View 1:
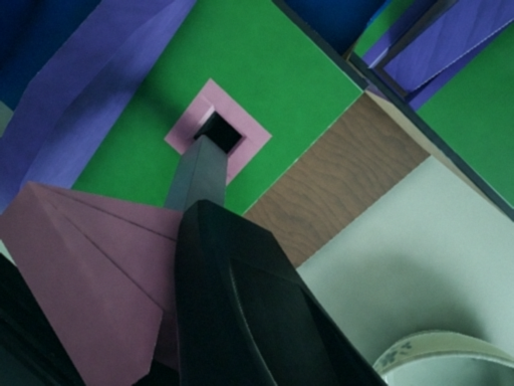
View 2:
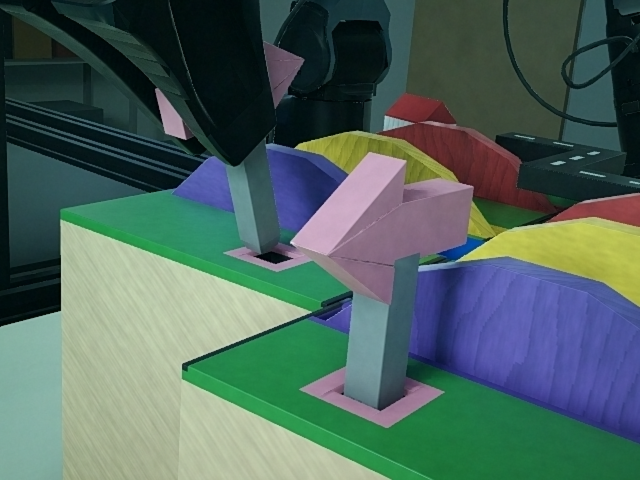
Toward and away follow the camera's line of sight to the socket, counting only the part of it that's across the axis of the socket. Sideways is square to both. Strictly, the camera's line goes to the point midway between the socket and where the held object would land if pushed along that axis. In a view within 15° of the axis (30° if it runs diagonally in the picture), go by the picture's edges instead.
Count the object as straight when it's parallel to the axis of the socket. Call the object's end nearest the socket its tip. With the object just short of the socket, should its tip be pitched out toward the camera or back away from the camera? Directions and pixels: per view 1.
Out toward the camera
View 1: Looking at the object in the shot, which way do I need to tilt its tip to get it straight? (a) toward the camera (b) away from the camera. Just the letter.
a
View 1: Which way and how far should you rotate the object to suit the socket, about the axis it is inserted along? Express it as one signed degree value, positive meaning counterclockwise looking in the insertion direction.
+5°
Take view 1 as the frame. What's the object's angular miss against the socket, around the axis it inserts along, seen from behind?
5 degrees clockwise
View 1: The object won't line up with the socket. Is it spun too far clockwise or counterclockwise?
It's spun 5° too far clockwise.
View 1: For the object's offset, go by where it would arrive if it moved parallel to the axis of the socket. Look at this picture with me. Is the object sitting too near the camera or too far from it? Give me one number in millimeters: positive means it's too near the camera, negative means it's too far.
-4.4 mm
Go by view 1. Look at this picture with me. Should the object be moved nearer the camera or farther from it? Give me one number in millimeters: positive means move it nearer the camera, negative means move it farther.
+4.4 mm
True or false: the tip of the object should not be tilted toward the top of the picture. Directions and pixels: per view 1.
True
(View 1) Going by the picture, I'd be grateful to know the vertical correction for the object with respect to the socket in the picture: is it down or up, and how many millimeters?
Up, 1.7 mm
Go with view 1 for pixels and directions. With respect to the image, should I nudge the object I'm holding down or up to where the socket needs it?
up
